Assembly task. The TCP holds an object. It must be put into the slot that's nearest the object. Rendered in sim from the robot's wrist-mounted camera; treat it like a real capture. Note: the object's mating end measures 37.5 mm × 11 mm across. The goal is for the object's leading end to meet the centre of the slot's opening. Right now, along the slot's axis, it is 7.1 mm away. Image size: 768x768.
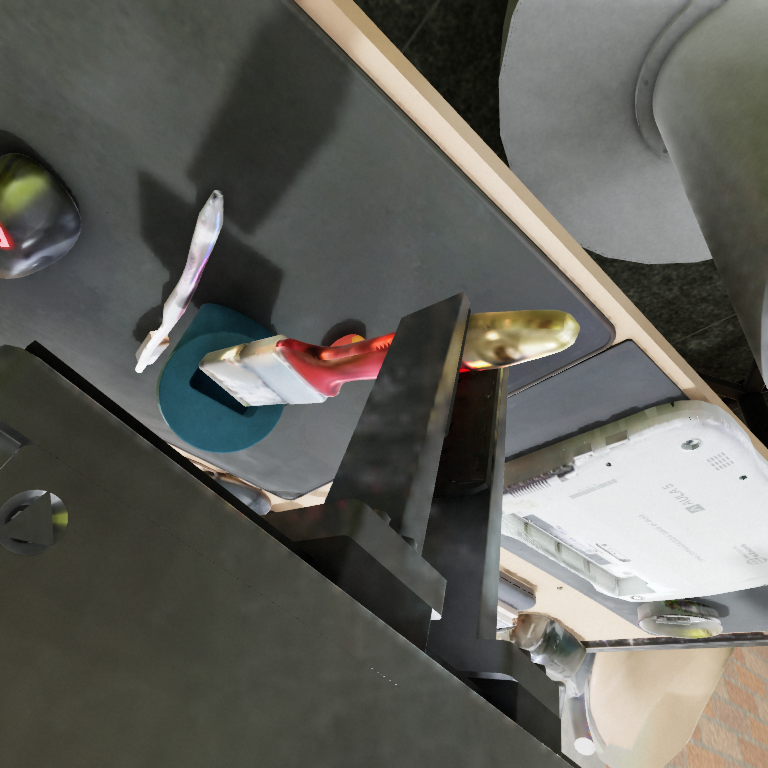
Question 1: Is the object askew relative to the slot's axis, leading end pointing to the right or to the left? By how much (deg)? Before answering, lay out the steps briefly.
Leading end at (225, 380)
50 mm back along its center line: (274, 372)
If it were straight, that would be at (243, 379)
The difference has a component of 32.0 px to the right
At about 2.11 px/mm, that's 32.0 / 2.11 = 15.2 mm
Its rear end leans asin(15.2 / 50) = 18° that way, so its leading end points to the left
Answer: 18° left
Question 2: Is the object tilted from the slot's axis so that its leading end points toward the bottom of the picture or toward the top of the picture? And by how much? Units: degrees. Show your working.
Leading end at (225, 380)
50 mm back along its center line: (274, 372)
If it were straight, that would be at (243, 379)
The difference has a component of 7.4 px toward the top of the picture
At about 2.1 px/mm, that's 7.4 / 2.1 = 3.5 mm
Its rear end leans asin(3.5 / 50) = 4° that way, so its leading end points toward the bottom of the picture
Answer: 4° down
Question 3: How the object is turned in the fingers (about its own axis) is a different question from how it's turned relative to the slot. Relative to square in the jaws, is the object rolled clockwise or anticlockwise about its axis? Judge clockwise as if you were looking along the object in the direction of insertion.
Anticlockwise
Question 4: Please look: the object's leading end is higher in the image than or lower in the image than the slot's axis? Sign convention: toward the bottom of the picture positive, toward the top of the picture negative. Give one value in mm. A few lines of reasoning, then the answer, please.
Leading end at (225, 380), slot at (226, 392)
Gap along the axis ≈ 7.1 mm
Pushed straight in, it lands at (223, 380)
Its miss has a component of 11.5 px toward the top of the picture
Scale that way ≈ 1.75 px/mm
Offset = 11.5 / 1.75 = 6.6 mm
Answer: -6.6
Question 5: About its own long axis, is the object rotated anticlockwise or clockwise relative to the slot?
Clockwise
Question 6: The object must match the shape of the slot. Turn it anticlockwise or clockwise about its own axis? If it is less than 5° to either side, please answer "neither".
Anticlockwise
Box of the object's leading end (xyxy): [198, 354, 251, 405]
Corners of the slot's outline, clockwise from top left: (200, 363), (263, 399), (250, 420), (186, 384)
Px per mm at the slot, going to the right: 1.8
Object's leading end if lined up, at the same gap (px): (228, 392)
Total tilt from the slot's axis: 18°
